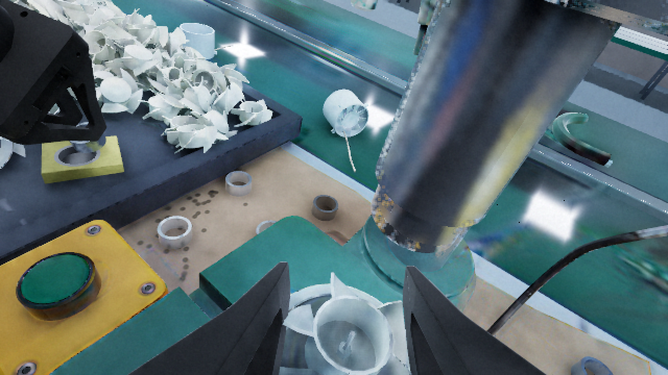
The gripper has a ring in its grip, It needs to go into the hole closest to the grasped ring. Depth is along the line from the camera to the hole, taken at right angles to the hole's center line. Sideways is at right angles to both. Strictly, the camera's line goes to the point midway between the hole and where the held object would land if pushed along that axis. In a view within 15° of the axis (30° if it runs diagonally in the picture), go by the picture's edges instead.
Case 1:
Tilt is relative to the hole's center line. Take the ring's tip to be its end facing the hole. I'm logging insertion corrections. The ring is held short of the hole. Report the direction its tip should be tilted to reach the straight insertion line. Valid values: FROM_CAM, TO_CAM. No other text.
TO_CAM
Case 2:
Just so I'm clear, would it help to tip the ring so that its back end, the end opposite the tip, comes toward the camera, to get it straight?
No
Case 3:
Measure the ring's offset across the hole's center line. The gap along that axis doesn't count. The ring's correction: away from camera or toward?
Toward the camera.
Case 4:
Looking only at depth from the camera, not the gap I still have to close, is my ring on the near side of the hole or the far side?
It's on the far side.
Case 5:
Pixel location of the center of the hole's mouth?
[77, 154]
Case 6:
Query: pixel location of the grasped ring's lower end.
[90, 142]
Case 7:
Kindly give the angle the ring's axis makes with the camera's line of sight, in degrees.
49°
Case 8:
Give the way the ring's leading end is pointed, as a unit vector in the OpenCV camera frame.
[-0.14, 0.59, 0.80]
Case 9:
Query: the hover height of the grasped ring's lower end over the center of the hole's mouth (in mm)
6.1 mm
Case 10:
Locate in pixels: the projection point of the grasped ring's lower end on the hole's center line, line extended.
[76, 148]
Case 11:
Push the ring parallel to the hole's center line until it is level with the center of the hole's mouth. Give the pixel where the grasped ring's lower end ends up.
[91, 148]
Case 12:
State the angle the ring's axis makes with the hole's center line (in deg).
15°
